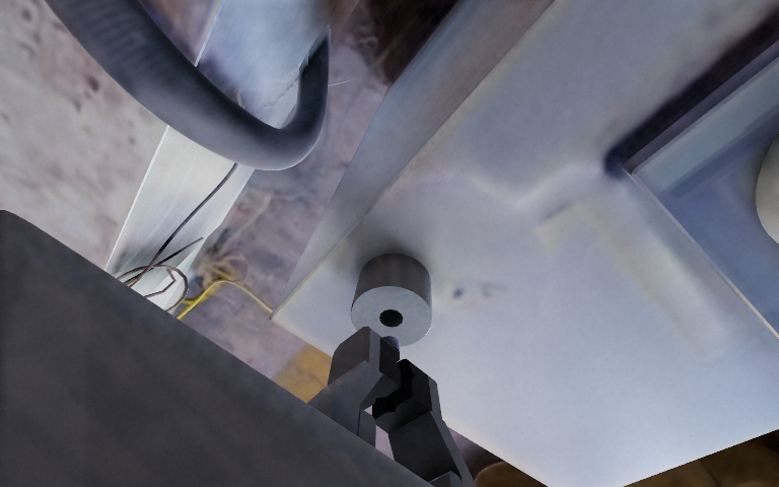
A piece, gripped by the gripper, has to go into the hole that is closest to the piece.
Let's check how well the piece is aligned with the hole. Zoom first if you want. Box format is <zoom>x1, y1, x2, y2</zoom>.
<zoom>340, 260, 450, 370</zoom>
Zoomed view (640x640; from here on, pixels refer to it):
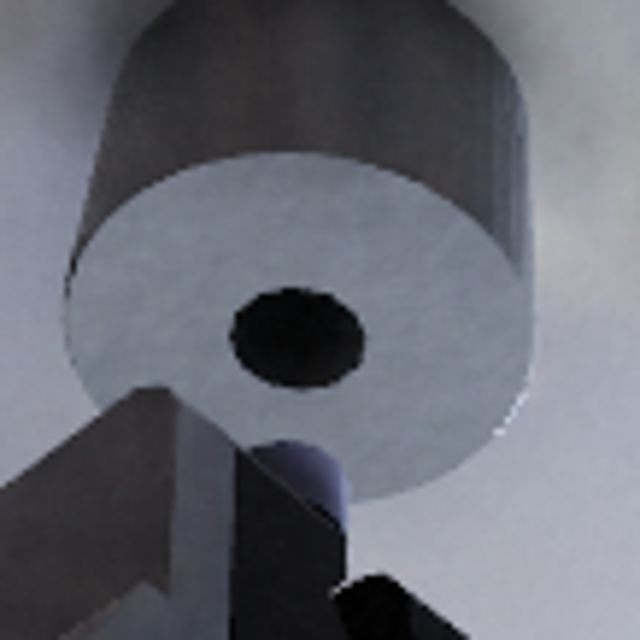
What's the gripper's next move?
Move the piece 1.7 mm away from the camera. Then slide it straight in.
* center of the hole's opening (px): (297, 339)
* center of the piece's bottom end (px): (287, 485)
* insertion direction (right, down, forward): [0.07, -0.51, 0.86]
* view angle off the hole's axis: 42.9°
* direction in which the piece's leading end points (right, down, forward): [0.04, -0.50, 0.87]
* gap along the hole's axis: 15.4 mm
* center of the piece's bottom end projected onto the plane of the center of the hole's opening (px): (302, 322)
